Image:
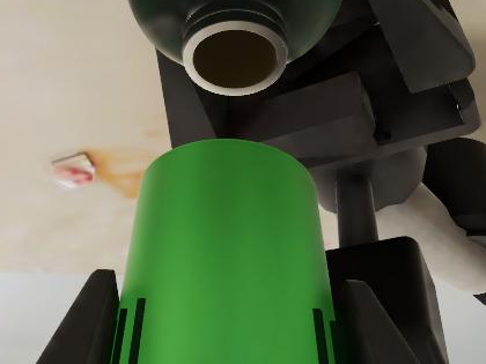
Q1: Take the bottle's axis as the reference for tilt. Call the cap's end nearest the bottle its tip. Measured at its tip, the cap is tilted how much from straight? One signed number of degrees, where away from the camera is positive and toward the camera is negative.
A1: +6°

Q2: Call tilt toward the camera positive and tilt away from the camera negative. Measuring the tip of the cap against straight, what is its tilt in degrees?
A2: -6°

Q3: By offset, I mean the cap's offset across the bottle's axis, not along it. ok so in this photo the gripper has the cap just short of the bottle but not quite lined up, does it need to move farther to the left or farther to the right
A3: farther to the right

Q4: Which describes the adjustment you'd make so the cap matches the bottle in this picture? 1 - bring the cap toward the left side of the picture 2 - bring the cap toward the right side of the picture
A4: 2

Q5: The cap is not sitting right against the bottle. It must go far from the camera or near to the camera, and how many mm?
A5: Near to the camera, by 6.3 mm.
